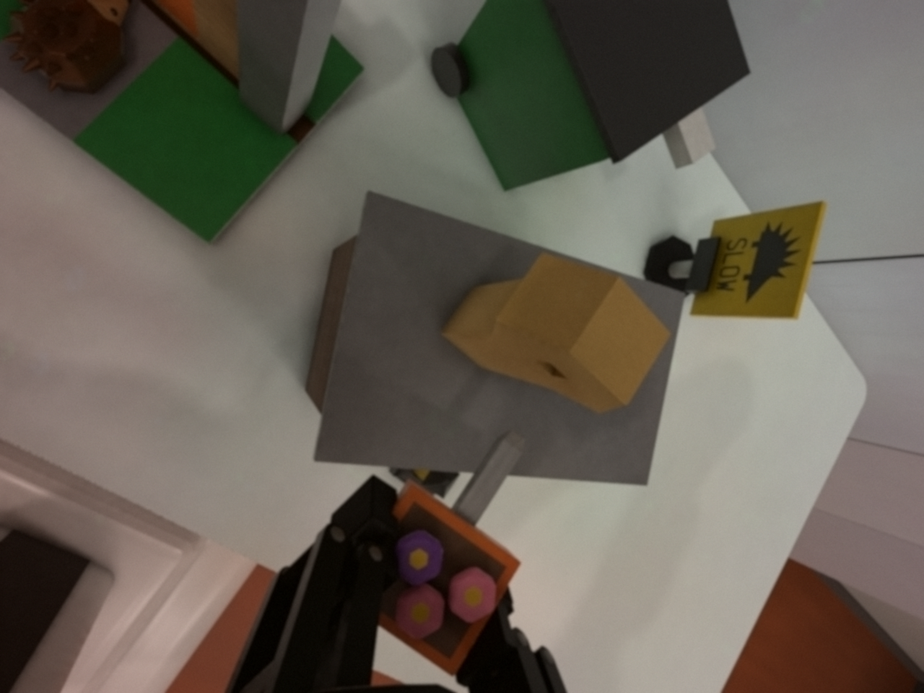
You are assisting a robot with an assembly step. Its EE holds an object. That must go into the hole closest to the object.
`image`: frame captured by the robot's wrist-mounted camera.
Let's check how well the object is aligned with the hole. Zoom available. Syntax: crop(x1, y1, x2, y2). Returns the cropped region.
crop(410, 310, 660, 560)
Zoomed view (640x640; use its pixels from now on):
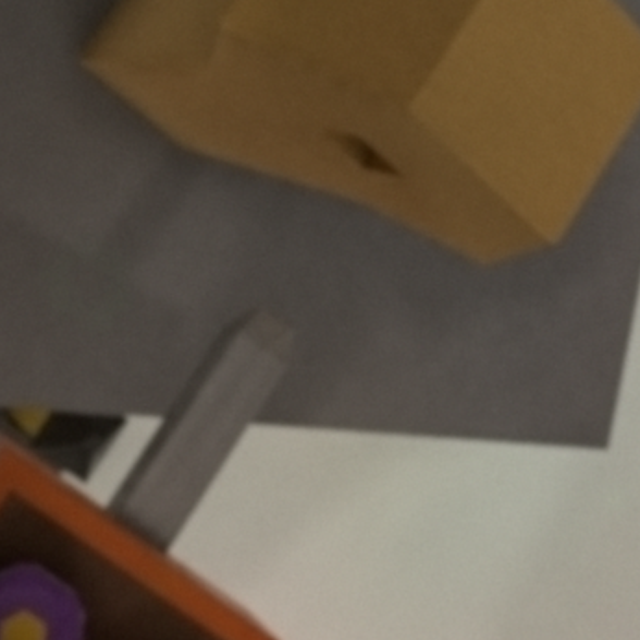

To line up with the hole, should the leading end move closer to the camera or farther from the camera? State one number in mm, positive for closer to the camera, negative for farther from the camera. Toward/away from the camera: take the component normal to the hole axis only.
-0.1

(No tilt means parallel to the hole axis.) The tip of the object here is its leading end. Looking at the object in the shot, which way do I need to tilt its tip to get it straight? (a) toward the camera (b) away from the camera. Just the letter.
a

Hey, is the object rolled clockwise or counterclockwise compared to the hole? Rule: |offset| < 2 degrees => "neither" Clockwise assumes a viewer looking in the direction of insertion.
counterclockwise

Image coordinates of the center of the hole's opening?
[361, 153]

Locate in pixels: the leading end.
[273, 318]

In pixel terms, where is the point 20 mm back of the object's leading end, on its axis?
[174, 468]

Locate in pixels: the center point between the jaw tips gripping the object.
[28, 591]

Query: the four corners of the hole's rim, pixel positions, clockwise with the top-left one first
[318, 128], [359, 136], [406, 178], [363, 168]

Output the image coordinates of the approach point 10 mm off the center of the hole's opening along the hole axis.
[315, 222]

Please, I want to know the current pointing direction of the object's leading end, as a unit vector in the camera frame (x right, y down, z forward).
[0.57, -0.79, 0.22]

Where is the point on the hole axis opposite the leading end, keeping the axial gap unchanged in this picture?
[258, 308]

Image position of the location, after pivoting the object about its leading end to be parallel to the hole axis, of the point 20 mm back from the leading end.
[174, 468]

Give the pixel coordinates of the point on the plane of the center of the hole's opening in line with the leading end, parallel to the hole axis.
[375, 162]
